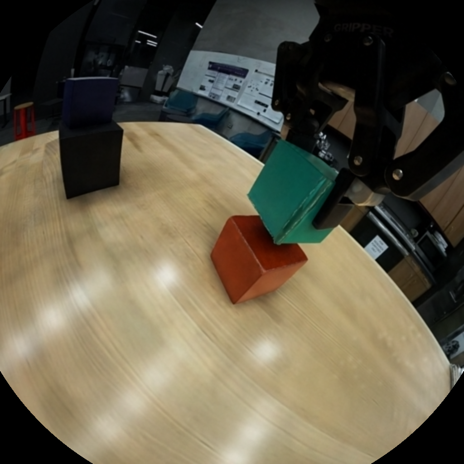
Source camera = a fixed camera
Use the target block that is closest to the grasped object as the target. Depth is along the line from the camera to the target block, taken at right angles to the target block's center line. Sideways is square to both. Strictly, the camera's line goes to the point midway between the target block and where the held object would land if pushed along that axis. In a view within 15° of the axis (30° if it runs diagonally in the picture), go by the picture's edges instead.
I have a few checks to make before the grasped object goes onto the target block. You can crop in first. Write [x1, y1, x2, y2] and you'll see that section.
[160, 110, 360, 310]
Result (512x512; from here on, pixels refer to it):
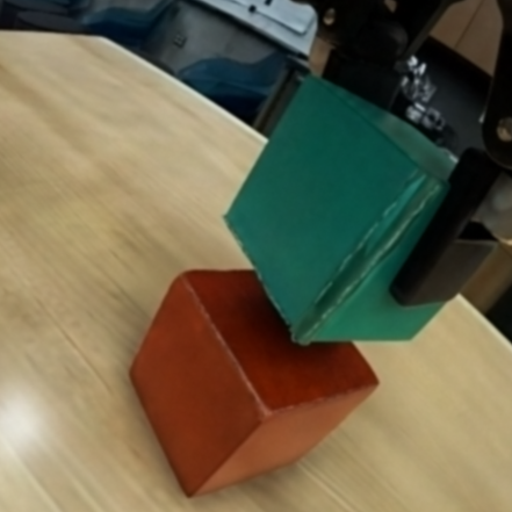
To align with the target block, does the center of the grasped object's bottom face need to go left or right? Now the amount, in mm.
right, 0.2 mm
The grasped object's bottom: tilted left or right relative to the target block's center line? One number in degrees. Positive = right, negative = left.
-1
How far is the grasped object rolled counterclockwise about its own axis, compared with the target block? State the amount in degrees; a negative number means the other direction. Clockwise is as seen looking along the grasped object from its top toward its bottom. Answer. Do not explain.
-6
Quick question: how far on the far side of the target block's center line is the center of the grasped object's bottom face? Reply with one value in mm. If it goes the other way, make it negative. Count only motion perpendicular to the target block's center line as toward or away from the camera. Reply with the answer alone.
0.5
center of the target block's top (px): (286, 327)
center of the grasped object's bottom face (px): (318, 281)
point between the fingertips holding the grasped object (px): (361, 236)
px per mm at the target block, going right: 3.5
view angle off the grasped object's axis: 64 degrees
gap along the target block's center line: 18.0 mm
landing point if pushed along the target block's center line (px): (286, 326)
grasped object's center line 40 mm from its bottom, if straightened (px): (402, 158)
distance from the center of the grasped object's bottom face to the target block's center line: 0.5 mm
